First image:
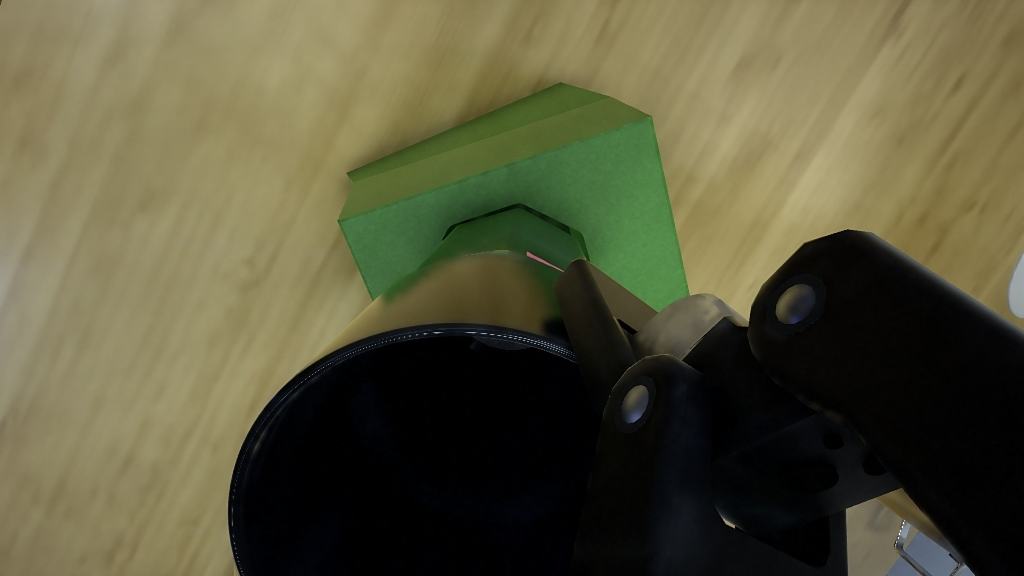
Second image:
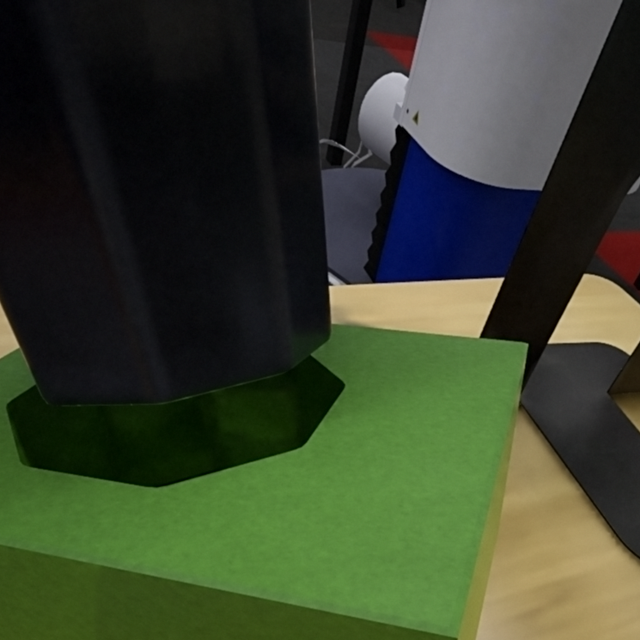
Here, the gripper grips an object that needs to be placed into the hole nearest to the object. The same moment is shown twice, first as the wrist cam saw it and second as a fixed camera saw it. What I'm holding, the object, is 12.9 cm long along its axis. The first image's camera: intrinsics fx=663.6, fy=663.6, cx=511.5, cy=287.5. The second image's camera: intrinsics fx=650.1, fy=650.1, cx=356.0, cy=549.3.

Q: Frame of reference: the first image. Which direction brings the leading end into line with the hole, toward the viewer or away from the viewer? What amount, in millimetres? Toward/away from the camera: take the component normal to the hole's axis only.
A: 3.5 mm away
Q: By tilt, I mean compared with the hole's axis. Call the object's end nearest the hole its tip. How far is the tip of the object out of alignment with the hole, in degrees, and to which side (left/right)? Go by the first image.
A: 8 degrees, right
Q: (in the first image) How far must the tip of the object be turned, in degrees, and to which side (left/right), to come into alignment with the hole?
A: 8 degrees, left
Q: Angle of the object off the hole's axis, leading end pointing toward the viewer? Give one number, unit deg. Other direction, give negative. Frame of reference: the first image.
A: -6
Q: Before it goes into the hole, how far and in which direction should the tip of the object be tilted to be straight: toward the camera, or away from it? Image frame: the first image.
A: 6° toward the camera
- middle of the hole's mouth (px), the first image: (510,291)
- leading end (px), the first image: (511,287)
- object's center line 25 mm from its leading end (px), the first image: (506,314)
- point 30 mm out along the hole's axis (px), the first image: (521,329)
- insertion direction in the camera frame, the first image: [-0.12, -0.38, 0.92]
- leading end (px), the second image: (186,361)
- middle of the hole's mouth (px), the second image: (179,394)
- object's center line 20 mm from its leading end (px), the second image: (157,246)
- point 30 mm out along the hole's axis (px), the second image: (144,222)
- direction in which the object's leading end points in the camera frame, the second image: [0.12, 0.85, 0.51]
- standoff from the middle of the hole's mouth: 5.2 mm
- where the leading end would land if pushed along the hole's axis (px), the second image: (191,386)
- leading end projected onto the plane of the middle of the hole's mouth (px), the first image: (509,281)
